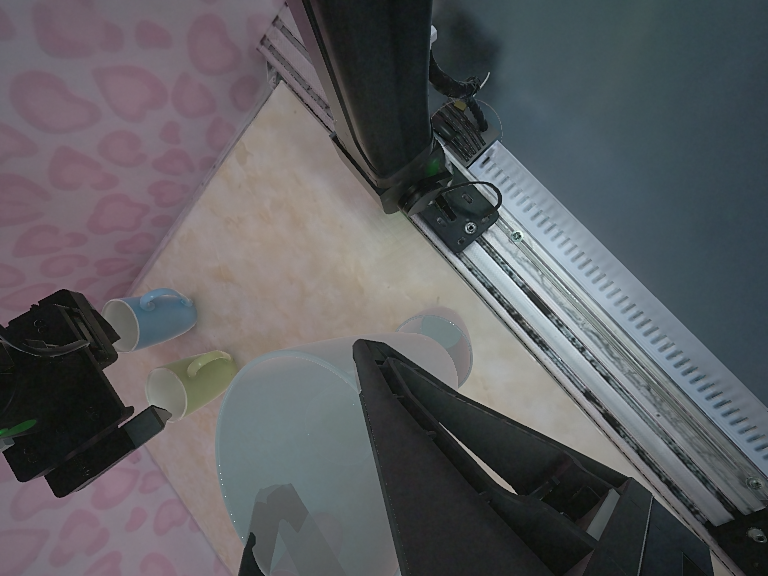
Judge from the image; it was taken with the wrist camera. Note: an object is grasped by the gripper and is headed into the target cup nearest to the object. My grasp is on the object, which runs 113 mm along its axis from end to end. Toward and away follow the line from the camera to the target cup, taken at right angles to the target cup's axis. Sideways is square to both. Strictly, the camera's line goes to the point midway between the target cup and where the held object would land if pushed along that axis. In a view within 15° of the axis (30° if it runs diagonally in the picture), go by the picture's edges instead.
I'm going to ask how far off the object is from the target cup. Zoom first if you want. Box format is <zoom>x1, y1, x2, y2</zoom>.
<zoom>100, 156, 520, 576</zoom>
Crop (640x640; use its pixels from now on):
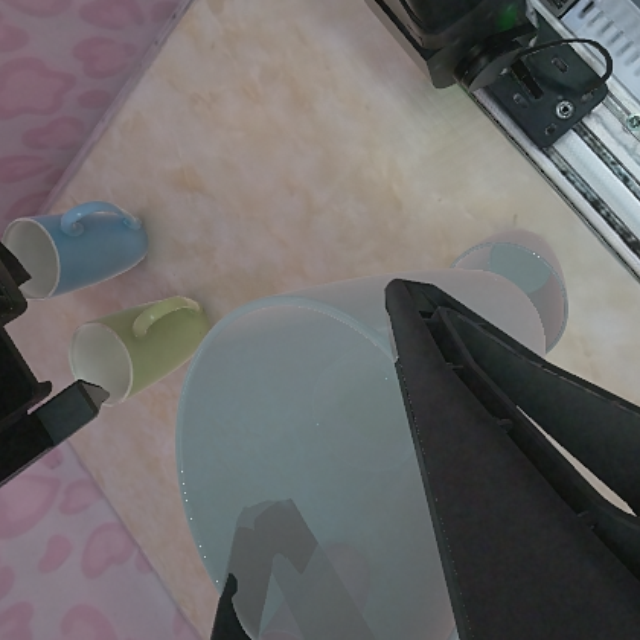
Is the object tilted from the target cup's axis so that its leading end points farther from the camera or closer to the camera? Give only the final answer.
farther
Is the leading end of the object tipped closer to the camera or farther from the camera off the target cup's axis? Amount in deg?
farther, 2.0°
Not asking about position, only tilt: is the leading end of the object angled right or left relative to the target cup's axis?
right
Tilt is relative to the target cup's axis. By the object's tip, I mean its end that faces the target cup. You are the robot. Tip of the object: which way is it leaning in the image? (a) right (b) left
a
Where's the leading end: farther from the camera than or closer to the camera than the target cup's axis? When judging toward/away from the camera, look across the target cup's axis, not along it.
closer
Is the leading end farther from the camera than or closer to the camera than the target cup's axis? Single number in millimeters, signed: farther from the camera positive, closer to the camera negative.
-14
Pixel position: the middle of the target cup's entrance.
[501, 305]
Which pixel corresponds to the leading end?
[479, 334]
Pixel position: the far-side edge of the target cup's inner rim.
[478, 355]
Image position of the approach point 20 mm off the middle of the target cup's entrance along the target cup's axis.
[496, 316]
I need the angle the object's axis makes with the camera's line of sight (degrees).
25.9°
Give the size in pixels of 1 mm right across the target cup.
1.6
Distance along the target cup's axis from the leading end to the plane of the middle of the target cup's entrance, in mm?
Unclear at this size: roughly 59 to 88 mm. A closer look would settle it.
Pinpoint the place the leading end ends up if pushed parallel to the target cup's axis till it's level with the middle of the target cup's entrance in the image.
[505, 282]
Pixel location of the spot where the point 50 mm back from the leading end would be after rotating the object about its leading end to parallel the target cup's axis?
[450, 394]
